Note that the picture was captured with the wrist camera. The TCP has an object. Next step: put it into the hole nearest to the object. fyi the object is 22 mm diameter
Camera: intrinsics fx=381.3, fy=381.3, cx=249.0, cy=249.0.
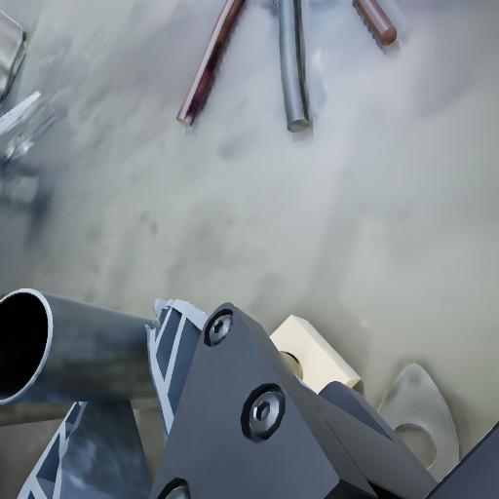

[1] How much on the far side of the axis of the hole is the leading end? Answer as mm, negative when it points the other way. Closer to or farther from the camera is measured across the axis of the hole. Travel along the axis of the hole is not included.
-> 0

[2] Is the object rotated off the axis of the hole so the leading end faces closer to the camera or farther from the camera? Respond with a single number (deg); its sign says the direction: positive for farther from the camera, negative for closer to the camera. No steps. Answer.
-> 1.4

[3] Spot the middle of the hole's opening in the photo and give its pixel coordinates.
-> [281, 374]

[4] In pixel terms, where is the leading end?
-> [280, 373]

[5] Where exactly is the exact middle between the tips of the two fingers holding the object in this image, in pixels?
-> [136, 331]

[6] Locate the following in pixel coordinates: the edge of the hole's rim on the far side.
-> [261, 374]

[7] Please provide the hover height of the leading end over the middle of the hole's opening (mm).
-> 3 mm

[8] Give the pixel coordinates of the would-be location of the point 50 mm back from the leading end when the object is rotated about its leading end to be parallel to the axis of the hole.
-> [239, 374]

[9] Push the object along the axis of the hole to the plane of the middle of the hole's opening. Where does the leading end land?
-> [282, 373]
